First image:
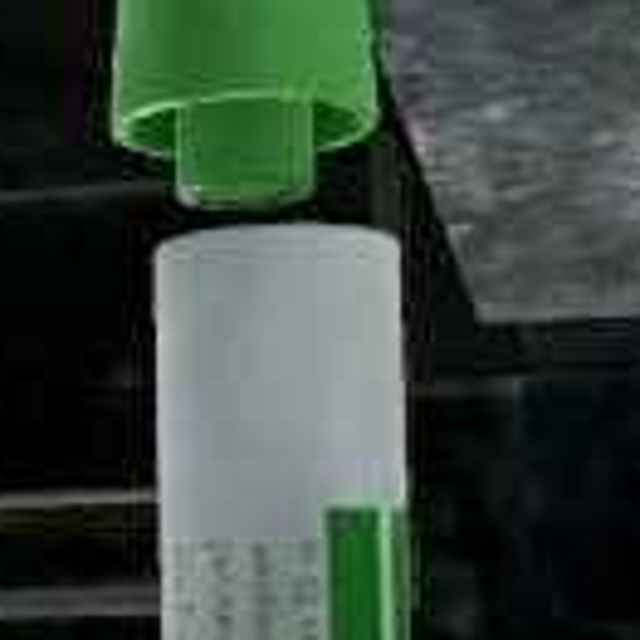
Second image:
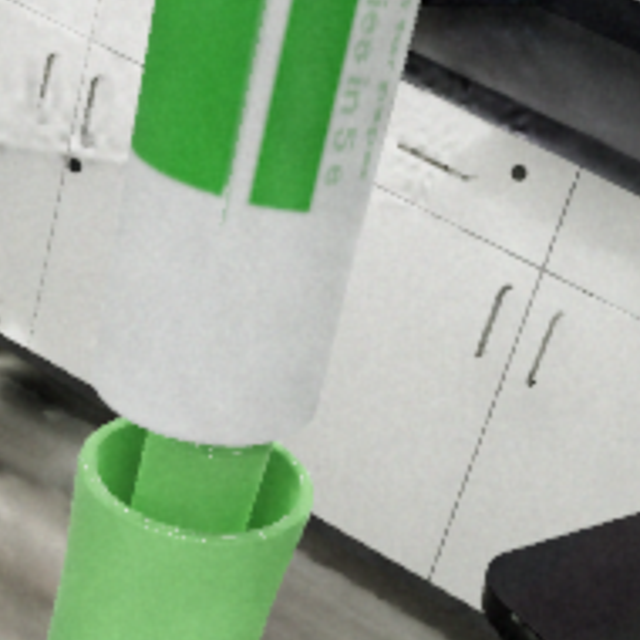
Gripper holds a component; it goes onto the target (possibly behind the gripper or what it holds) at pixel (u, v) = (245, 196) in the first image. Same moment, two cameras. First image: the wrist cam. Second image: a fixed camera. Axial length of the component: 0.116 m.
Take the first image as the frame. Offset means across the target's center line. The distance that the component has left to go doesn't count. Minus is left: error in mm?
2 mm
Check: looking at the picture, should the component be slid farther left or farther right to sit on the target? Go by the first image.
Farther left
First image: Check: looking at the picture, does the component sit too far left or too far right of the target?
Too far right
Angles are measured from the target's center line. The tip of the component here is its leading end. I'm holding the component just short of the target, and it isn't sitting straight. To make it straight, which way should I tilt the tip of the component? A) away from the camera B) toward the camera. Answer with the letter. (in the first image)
A
